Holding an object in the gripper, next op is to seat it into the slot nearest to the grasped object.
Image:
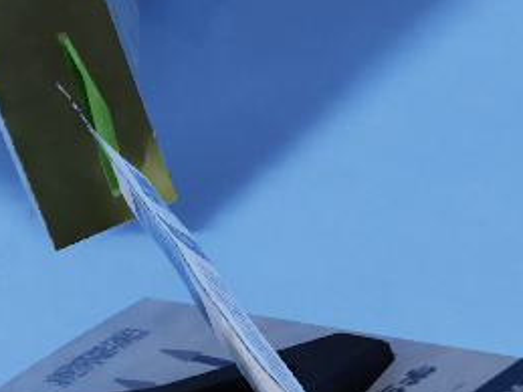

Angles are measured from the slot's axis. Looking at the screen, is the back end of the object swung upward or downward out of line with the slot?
upward
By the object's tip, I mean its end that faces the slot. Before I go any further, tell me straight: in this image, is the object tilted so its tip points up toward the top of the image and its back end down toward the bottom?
No
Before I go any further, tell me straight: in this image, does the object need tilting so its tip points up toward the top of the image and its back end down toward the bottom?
Yes
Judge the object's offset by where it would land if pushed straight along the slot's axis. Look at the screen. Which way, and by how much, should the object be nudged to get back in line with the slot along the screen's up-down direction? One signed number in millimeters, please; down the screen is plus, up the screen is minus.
-3.4 mm
